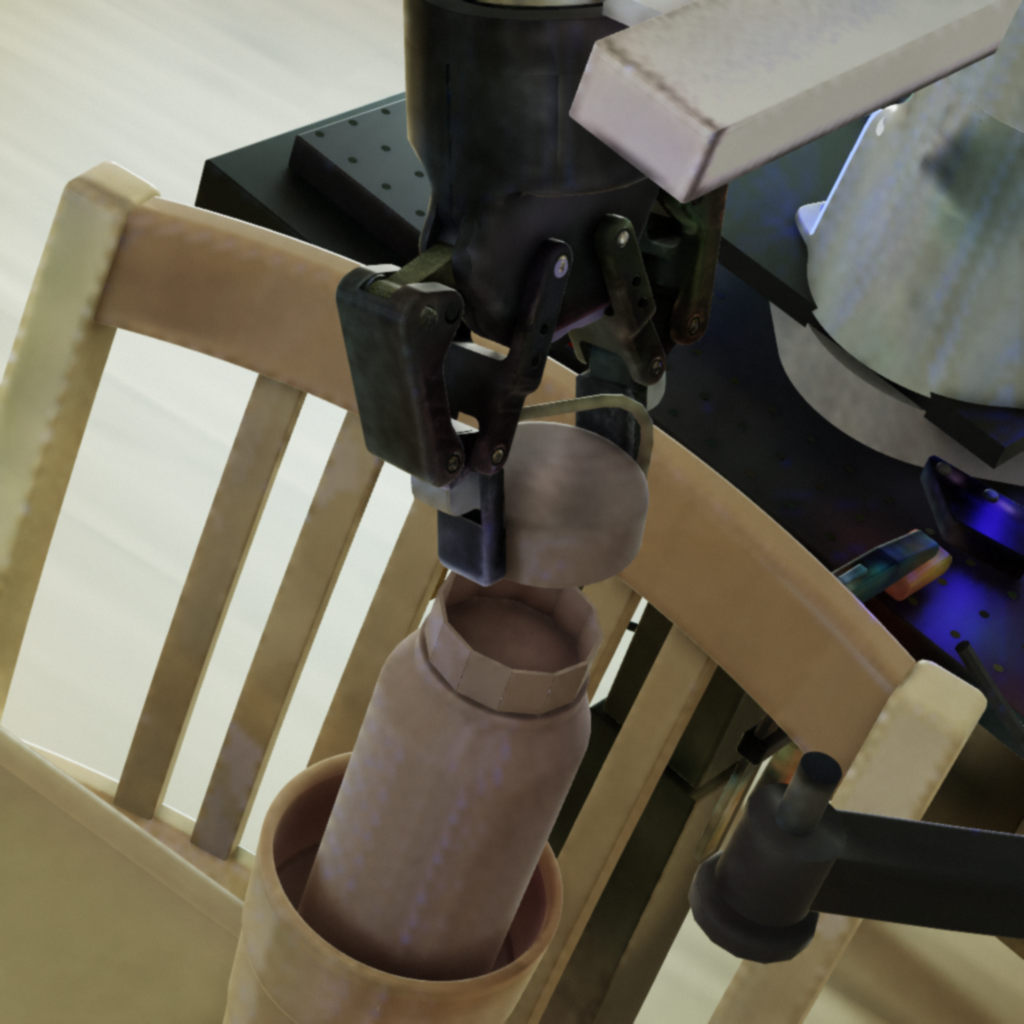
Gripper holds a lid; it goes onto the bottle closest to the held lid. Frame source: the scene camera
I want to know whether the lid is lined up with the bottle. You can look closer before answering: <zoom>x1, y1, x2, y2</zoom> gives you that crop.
<zoom>270, 290, 710, 730</zoom>
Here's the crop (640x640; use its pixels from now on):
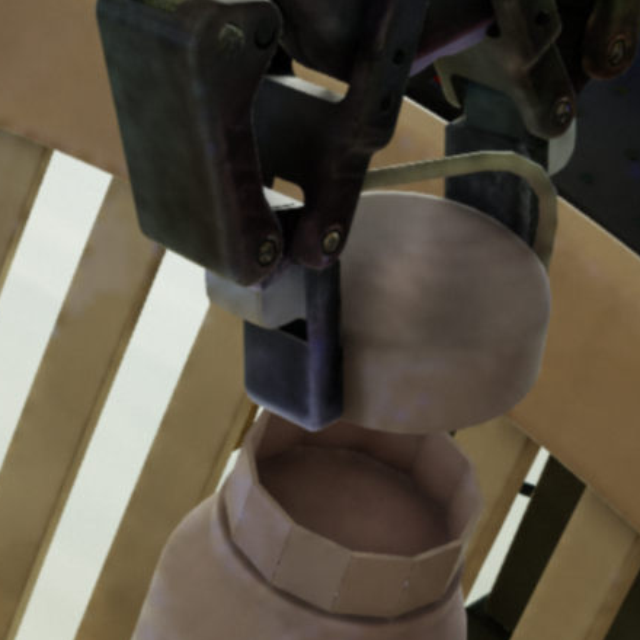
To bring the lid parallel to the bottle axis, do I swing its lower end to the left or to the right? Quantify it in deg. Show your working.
Lower end at [397, 344]
30 mm back along its center line: [415, 226]
If it were straight, that would be at [439, 235]
The difference has a component of 25.4 px to the left
At about 4.98 px/mm, that's 25.4 / 4.98 = 5.1 mm
Its rear end leans asin(5.1 / 30) = 10° that way, so its lower end points to the right
Answer: Left, 10°
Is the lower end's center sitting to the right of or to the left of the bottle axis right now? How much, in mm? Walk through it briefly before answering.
Lower end at [397, 344], bottle at [365, 471]
Gap along the axis ≈ 36.9 mm
Pushed straight on, it lands at [349, 471]
Its miss has a component of 15.3 px to the left
Scale that way ≈ 4.72 px/mm
Offset = 15.3 / 4.72 = 3.2 mm
Answer: Left, 3.2 mm
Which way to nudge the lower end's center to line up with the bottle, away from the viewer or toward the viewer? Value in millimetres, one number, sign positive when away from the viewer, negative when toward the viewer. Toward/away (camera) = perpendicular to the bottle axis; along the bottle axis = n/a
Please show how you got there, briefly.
Lower end at [397, 344], bottle at [365, 471]
Gap along the axis ≈ 36.9 mm
Pushed straight on, it lands at [349, 471]
Its miss has a component of 5.6 px toward the viewer
Scale that way ≈ 3.08 px/mm
Offset = 5.6 / 3.08 = 1.8 mm
Answer: +1.8
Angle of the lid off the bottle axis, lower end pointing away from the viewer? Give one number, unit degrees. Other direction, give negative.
-1
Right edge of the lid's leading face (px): [538, 377]
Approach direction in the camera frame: [-0.27, 0.73, 0.62]
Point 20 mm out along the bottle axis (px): [391, 403]
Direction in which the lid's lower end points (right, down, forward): [-0.11, 0.79, 0.60]
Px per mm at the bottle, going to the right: 4.7
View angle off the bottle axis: 49°
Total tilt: 10°
